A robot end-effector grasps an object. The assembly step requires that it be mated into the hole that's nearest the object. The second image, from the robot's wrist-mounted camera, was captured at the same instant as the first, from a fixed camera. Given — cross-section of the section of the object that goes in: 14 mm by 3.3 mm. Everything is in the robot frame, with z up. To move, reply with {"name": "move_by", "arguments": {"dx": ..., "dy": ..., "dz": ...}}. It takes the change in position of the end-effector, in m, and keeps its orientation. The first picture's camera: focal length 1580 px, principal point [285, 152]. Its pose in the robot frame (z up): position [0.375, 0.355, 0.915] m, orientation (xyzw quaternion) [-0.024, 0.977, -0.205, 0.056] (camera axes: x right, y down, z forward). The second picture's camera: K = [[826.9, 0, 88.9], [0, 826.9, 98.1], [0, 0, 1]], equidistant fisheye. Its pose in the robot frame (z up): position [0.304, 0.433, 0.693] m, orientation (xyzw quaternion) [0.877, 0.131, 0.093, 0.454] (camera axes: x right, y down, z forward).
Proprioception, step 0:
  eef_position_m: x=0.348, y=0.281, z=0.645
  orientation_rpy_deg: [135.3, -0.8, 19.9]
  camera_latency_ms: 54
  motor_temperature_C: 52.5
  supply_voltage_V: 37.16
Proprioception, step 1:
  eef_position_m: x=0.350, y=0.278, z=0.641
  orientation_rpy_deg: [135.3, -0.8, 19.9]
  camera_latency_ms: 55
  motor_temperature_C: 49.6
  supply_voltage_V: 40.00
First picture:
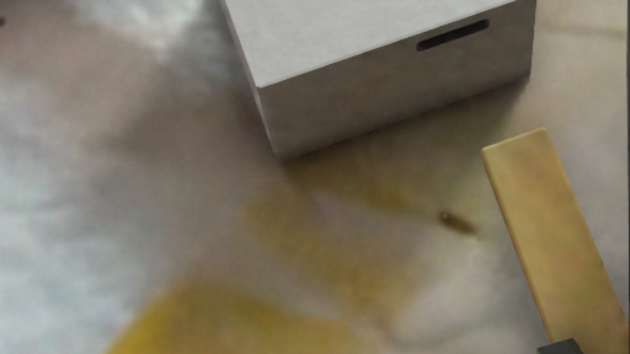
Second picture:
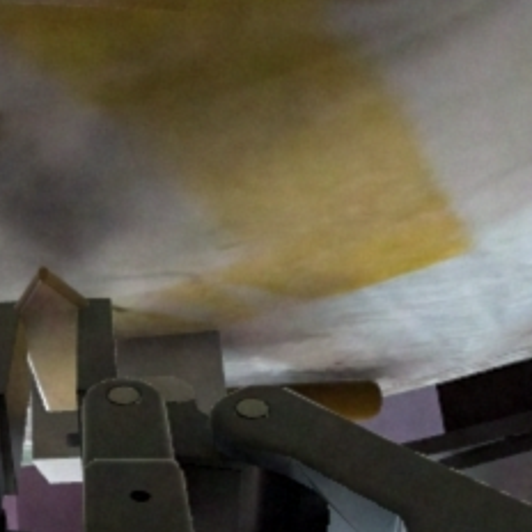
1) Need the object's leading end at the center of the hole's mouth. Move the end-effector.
{"name": "move_by", "arguments": {"dx": 0.011, "dy": -0.019, "dz": 0.005}}

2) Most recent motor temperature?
49.6 C

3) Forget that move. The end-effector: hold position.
{"name": "move_by", "arguments": {"dx": 0.000, "dy": 0.000, "dz": 0.000}}

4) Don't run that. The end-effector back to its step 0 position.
{"name": "move_by", "arguments": {"dx": -0.002, "dy": 0.003, "dz": 0.004}}
